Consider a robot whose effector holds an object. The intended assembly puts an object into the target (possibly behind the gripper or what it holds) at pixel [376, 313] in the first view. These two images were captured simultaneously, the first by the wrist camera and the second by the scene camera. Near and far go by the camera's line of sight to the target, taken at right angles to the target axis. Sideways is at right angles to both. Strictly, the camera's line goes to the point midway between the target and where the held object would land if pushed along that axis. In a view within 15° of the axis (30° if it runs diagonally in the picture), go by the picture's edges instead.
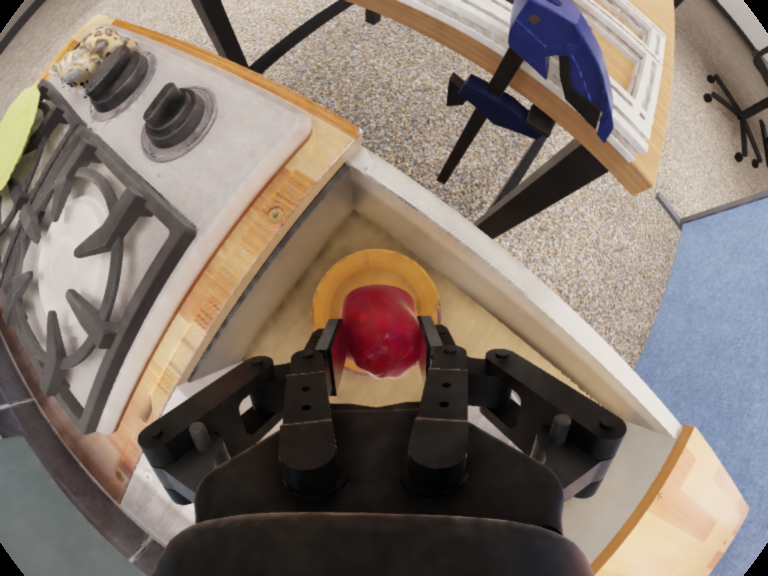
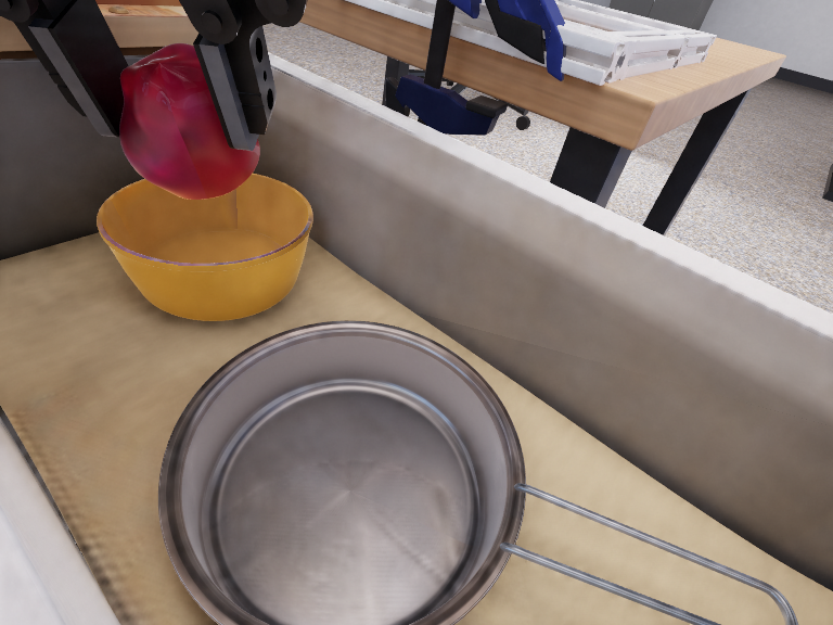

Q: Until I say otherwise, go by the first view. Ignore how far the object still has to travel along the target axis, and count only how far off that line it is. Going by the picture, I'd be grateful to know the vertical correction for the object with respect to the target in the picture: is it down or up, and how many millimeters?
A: Up, 1.2 mm

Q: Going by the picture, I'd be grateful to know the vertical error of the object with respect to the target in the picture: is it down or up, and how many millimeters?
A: Down, 1.2 mm

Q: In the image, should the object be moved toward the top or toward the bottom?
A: Top

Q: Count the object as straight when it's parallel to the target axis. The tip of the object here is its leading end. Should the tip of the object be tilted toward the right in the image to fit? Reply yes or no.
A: yes

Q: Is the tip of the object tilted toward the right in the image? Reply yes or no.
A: no

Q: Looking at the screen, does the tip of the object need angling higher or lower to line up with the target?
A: Lower

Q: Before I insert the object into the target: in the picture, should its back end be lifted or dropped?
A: Lifted

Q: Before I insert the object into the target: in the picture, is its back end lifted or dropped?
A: Dropped
